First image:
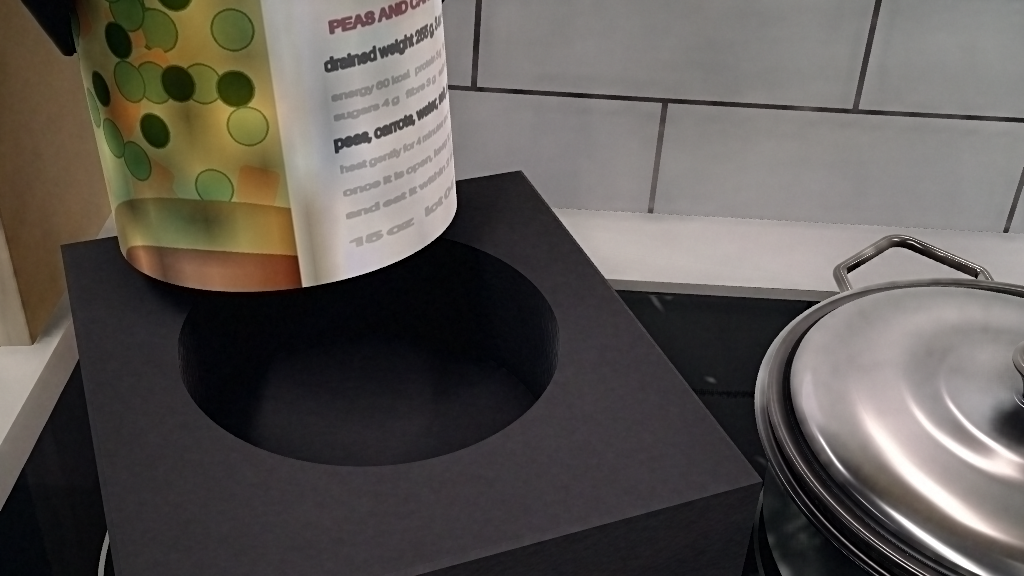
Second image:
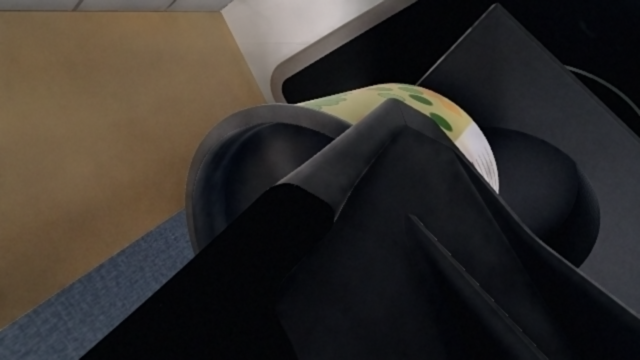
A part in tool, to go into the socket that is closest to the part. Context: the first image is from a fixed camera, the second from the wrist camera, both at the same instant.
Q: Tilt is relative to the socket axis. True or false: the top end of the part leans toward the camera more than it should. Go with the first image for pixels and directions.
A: False
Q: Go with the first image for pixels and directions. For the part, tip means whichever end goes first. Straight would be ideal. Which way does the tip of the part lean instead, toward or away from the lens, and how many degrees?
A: Toward the lens, 9°
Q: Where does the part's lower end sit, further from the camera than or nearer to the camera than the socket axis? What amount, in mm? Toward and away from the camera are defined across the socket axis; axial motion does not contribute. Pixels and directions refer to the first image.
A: 28 mm further
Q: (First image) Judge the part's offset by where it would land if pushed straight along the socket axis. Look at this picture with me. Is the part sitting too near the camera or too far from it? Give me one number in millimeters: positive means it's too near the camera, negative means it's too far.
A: -28 mm
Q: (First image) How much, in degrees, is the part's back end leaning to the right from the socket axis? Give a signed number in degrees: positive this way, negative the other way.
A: -4
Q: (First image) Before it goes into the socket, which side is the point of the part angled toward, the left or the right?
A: It's angled toward the right.
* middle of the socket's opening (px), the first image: (371, 333)
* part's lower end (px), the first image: (291, 215)
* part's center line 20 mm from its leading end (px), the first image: (276, 115)
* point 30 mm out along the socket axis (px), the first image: (367, 187)
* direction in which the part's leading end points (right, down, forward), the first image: [0.05, 0.88, 0.46]
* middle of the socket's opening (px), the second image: (474, 222)
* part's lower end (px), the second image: (390, 181)
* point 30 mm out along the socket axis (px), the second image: (473, 281)
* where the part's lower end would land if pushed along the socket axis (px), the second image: (395, 172)
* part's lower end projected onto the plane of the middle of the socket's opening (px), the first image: (293, 248)
